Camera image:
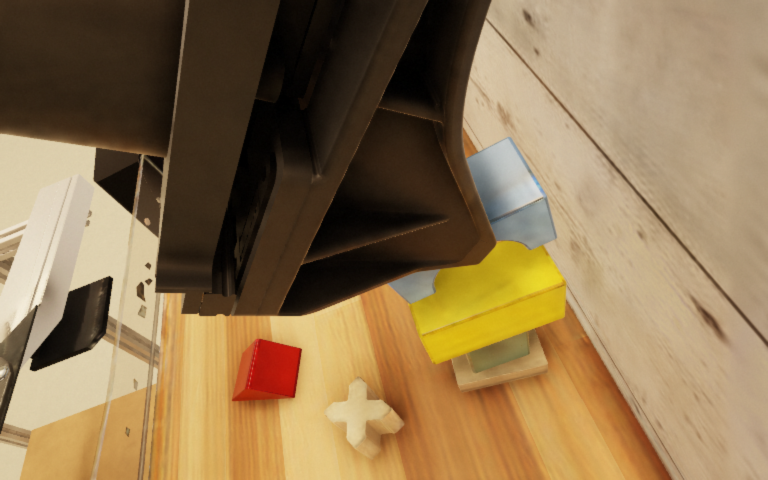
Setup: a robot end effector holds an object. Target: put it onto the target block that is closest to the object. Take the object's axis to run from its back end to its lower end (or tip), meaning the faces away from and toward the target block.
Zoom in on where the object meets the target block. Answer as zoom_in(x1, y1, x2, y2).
zoom_in(370, 140, 650, 420)
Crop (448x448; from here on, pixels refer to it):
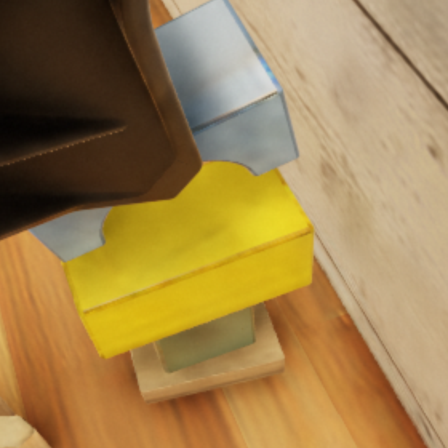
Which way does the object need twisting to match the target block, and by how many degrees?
Counterclockwise, 2°
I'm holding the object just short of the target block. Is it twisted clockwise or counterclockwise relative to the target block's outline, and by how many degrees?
Clockwise, 2 degrees.
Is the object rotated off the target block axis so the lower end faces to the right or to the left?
right
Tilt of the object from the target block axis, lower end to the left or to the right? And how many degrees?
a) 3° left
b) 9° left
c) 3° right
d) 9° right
d
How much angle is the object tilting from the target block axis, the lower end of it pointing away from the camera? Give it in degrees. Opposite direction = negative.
5
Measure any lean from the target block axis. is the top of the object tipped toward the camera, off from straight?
yes
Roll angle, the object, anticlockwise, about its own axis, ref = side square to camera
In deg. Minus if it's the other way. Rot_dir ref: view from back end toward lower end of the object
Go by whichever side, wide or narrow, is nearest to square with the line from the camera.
-6
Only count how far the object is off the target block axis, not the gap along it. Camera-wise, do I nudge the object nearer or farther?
nearer
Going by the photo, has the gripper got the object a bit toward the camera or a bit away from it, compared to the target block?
A bit away from the camera, 10.1 mm.
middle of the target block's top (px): (173, 224)
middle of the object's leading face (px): (156, 164)
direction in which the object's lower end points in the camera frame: [0.42, 0.46, 0.78]
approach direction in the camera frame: [0.27, 0.58, 0.77]
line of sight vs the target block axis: 31°
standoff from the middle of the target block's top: 12.7 mm
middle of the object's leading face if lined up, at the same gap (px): (167, 197)
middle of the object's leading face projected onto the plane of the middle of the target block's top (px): (163, 192)
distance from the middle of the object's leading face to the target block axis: 10.2 mm
